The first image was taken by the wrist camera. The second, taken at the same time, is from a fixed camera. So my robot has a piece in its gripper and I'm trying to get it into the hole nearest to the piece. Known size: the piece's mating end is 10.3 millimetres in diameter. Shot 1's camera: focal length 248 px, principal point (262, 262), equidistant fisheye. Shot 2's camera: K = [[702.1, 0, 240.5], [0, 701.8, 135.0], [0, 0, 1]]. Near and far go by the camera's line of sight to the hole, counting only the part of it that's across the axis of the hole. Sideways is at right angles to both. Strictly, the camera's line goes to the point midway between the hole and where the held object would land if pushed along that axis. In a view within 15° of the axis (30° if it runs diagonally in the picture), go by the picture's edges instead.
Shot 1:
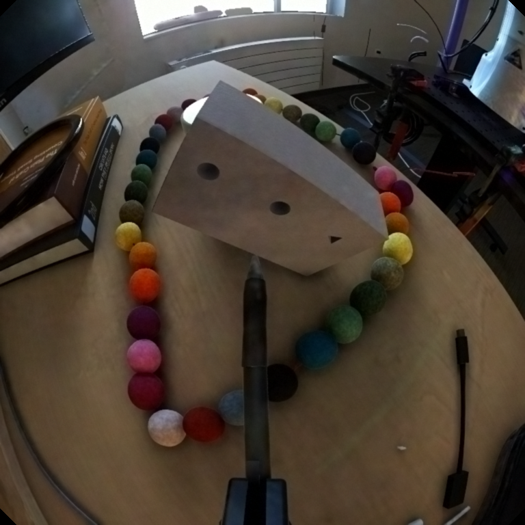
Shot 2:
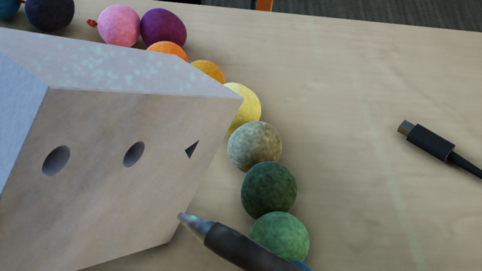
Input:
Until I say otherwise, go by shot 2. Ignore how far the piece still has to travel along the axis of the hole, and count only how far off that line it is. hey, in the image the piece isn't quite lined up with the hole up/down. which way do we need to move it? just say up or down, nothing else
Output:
up
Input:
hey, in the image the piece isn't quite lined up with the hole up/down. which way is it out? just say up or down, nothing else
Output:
down
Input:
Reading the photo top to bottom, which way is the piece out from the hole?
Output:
Toward the bottom
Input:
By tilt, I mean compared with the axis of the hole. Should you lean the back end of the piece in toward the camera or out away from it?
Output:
toward
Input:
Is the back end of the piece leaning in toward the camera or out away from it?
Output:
away
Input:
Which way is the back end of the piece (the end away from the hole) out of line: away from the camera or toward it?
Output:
Away from the camera
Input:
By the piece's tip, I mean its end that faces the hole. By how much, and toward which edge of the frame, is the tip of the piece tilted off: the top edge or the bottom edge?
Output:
6° toward the bottom edge
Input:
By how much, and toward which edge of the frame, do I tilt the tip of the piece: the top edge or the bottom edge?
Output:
6° toward the top edge
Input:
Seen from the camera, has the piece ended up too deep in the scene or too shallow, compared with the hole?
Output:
Too shallow
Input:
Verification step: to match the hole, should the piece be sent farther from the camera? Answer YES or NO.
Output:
YES
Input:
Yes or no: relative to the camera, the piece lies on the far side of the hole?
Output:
No
